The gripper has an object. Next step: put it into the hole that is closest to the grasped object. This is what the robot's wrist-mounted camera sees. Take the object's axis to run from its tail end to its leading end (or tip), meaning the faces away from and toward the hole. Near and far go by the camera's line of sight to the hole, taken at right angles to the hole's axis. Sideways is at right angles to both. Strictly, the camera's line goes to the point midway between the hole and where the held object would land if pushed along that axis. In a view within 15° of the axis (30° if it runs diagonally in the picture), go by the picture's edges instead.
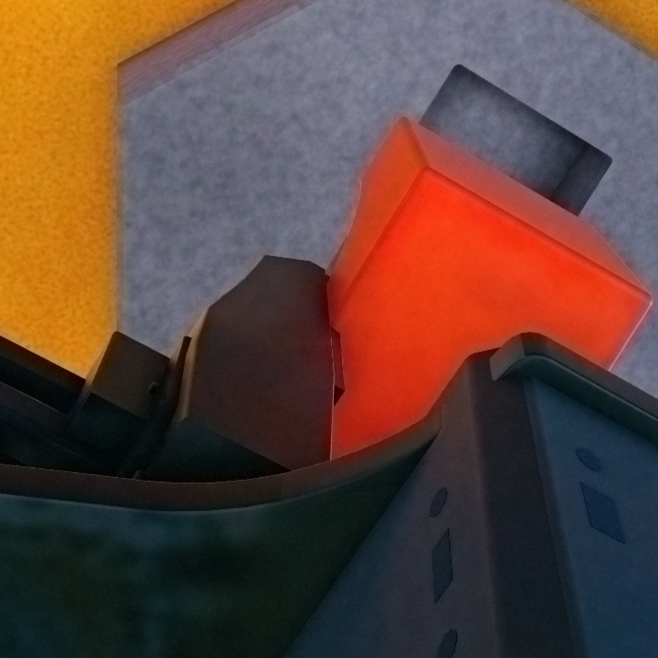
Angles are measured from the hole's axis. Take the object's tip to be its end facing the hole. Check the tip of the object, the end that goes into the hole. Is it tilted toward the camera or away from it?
Away from it
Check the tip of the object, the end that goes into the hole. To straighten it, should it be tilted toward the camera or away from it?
Toward the camera
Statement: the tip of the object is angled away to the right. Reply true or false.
true
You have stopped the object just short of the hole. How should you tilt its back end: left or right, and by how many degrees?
Right, 4°
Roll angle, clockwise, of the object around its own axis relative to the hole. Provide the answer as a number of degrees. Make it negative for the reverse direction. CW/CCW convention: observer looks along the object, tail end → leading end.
-1
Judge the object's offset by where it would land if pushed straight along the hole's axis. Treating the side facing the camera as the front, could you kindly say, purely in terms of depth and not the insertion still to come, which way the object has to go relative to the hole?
Toward the back
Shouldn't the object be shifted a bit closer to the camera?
No
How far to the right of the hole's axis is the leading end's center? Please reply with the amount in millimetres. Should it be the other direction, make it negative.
-12.3
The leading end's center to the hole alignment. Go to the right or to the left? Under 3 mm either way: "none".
right
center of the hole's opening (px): (433, 275)
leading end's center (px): (379, 364)
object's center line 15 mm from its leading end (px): (388, 411)
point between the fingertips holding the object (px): (390, 391)
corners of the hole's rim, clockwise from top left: (456, 61), (614, 159), (410, 477), (245, 396)
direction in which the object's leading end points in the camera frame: [-0.14, -0.18, 0.97]
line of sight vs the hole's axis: 23 deg
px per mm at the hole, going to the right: 6.7
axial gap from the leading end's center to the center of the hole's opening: 31.7 mm
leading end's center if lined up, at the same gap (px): (486, 358)
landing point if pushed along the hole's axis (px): (340, 279)
